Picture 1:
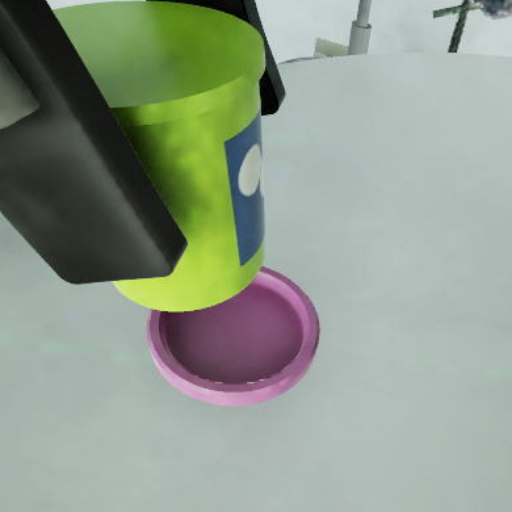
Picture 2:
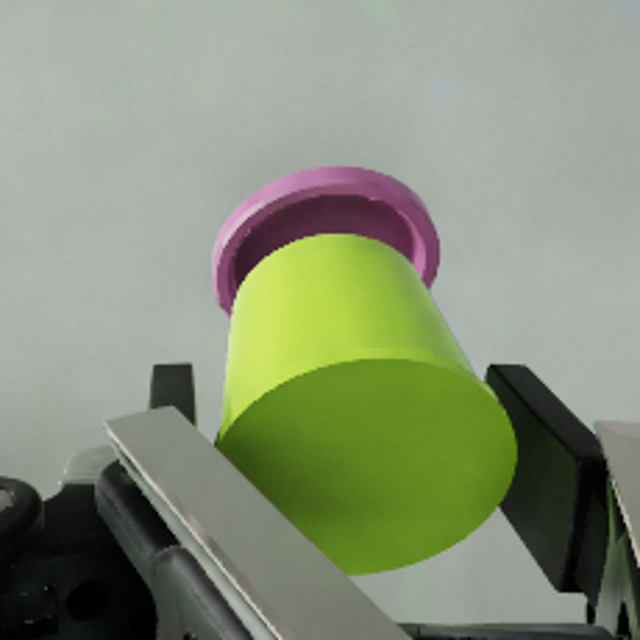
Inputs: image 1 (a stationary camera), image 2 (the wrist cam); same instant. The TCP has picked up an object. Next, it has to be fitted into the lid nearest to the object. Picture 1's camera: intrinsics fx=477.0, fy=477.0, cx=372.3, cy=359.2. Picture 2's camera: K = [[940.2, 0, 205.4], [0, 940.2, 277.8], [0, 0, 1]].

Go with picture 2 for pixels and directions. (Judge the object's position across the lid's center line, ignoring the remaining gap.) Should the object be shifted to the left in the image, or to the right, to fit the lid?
It should be shifted to the right.
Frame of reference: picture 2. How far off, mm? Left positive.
1 mm
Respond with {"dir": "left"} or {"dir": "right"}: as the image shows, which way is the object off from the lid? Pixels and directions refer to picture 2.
{"dir": "left"}
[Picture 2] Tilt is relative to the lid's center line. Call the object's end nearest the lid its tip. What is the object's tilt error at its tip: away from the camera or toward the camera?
The tip is off by 6° away from the camera.
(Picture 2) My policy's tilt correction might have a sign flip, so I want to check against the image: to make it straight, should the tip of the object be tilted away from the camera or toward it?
The tip should be tilted toward the camera.
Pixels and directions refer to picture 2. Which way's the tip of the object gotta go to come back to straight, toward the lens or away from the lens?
Toward
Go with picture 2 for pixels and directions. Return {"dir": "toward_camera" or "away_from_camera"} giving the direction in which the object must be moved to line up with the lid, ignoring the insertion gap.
{"dir": "away_from_camera"}
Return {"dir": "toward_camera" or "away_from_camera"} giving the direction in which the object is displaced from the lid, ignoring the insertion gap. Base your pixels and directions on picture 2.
{"dir": "toward_camera"}
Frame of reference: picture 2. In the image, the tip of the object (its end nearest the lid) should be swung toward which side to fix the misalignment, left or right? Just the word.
right
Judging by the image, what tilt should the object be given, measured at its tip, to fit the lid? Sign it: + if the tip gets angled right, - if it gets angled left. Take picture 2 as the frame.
3°
